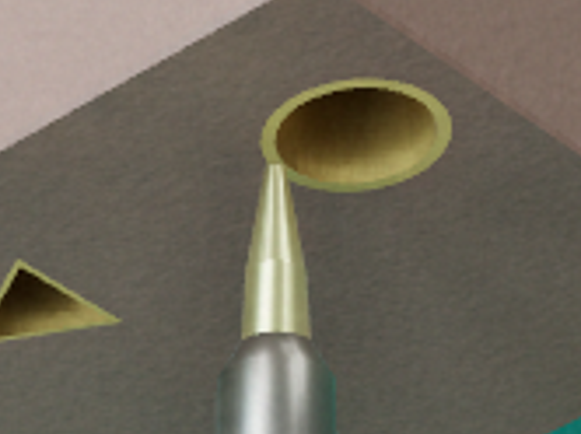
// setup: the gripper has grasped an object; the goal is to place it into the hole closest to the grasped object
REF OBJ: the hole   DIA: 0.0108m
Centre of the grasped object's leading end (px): [275, 162]
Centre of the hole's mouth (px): [356, 136]
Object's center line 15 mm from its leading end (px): [276, 366]
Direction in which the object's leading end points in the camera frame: [-0.01, -0.88, 0.47]
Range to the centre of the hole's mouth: 37.5 cm
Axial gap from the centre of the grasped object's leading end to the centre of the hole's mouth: 3 mm
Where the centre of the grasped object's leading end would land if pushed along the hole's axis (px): [271, 120]

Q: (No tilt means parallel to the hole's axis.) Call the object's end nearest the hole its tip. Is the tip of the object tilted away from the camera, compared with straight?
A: No

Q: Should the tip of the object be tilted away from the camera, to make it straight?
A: Yes

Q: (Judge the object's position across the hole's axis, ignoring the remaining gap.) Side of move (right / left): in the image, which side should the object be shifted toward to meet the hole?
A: Right

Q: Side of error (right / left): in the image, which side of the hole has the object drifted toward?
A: Left

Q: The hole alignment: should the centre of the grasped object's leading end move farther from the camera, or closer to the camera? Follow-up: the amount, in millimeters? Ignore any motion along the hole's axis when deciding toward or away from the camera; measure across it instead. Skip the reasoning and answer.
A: Farther, 3 mm

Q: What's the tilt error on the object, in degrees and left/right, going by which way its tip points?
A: 5° right
